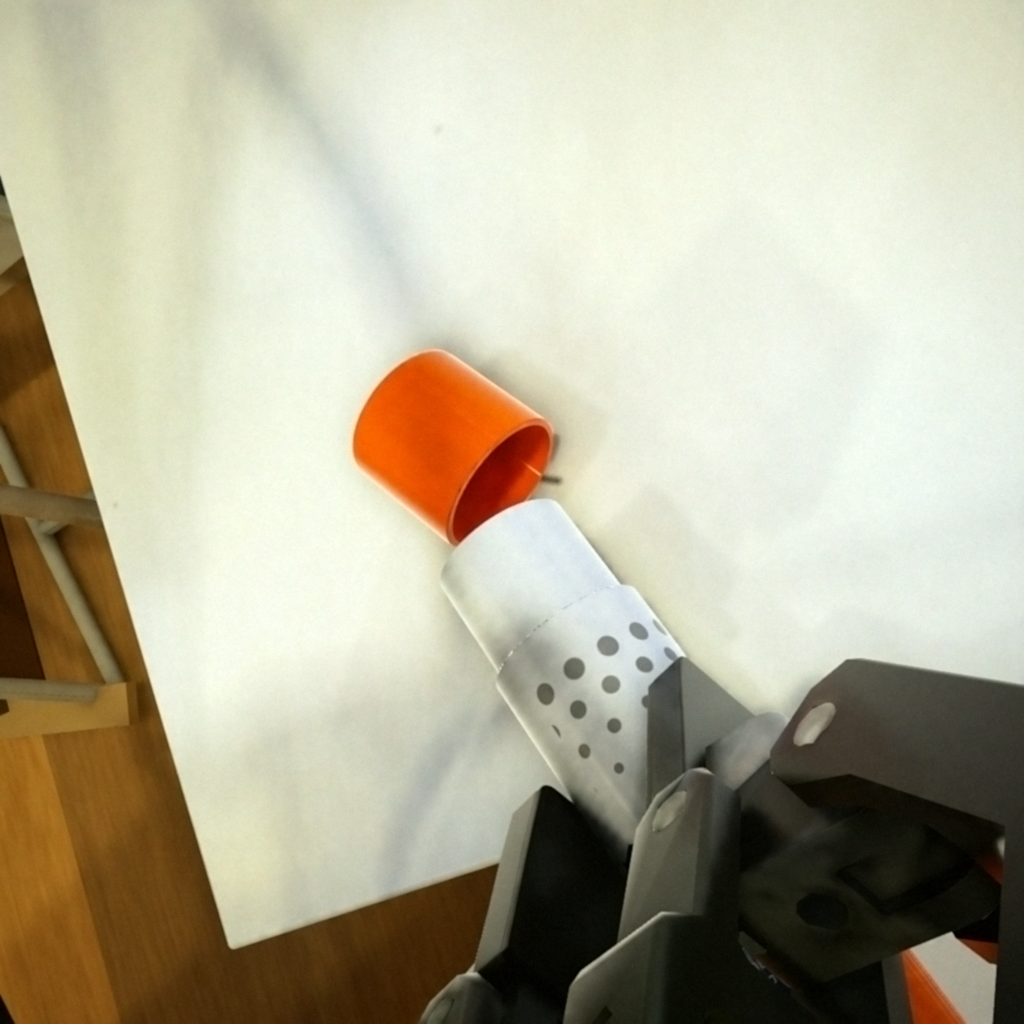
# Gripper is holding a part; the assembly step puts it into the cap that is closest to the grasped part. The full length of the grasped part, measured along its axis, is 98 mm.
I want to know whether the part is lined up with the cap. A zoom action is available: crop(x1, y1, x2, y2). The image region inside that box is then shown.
crop(70, 280, 700, 910)
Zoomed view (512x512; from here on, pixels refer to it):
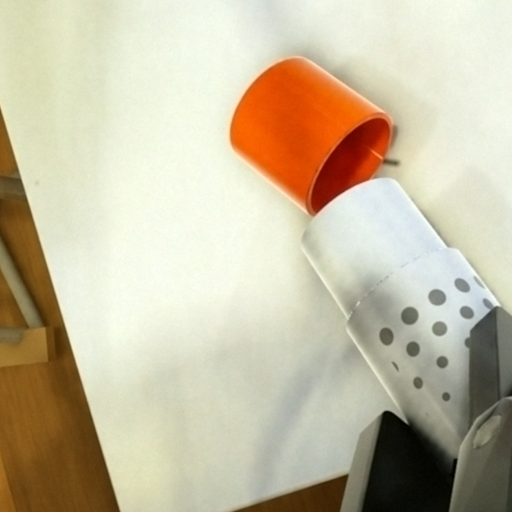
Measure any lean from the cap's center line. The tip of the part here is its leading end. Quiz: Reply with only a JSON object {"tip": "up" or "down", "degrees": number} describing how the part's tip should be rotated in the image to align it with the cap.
{"tip": "down", "degrees": 15}
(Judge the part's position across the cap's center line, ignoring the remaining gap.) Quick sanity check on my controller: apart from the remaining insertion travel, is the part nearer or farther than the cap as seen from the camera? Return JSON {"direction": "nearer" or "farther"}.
{"direction": "nearer"}
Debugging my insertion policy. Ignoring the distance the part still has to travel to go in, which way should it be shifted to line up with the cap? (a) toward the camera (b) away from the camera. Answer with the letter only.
b
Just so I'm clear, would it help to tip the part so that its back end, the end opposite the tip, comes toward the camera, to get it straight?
No
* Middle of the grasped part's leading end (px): (350, 217)
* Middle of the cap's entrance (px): (351, 167)
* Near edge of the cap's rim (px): (332, 151)
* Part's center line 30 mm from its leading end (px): (435, 336)
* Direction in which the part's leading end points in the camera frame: [-0.54, -0.73, 0.42]
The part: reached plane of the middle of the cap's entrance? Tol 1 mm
No
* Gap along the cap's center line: 9.5 mm
